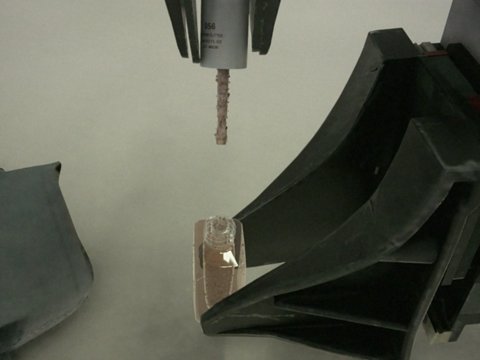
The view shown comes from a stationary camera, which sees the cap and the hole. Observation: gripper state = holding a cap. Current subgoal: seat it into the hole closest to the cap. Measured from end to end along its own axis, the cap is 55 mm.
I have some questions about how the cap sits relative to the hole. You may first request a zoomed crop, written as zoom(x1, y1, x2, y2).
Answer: zoom(60, 30, 310, 280)
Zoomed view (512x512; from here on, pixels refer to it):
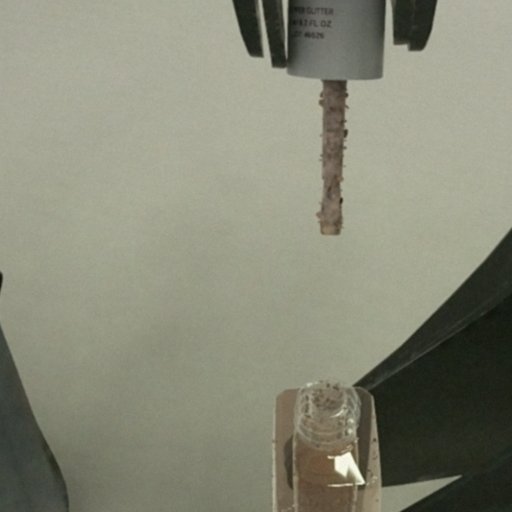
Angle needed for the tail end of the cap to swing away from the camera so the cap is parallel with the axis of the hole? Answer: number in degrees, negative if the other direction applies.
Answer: -25
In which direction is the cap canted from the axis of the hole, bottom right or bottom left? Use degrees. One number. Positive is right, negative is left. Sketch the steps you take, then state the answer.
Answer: Bottom at (329, 236)
30 mm back along its center line: (335, 42)
If it were straight, that would be at (332, 68)
The difference has a component of 2.8 px right
At about 6.91 px/mm, that's 2.8 / 6.91 = 0.4 mm
Its tail end leans asin(0.4 / 30) = 1° that way, so its bottom points left
Answer: -1
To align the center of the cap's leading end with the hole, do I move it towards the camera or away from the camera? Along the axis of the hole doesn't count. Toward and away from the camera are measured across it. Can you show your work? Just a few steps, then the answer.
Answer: Bottom at (329, 236), hole at (327, 396)
Gap along the axis ≈ 35.2 mm
Pushed straight in, it lands at (327, 389)
Its miss has a component of 7.3 px away from the camera
Scale that way ≈ 4.06 px/mm
Offset = 7.3 / 4.06 = 1.8 mm
Answer: towards
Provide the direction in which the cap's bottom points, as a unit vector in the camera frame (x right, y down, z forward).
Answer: [-0.04, 0.96, 0.29]
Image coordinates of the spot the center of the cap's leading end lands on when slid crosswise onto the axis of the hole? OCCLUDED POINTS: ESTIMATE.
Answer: (330, 244)
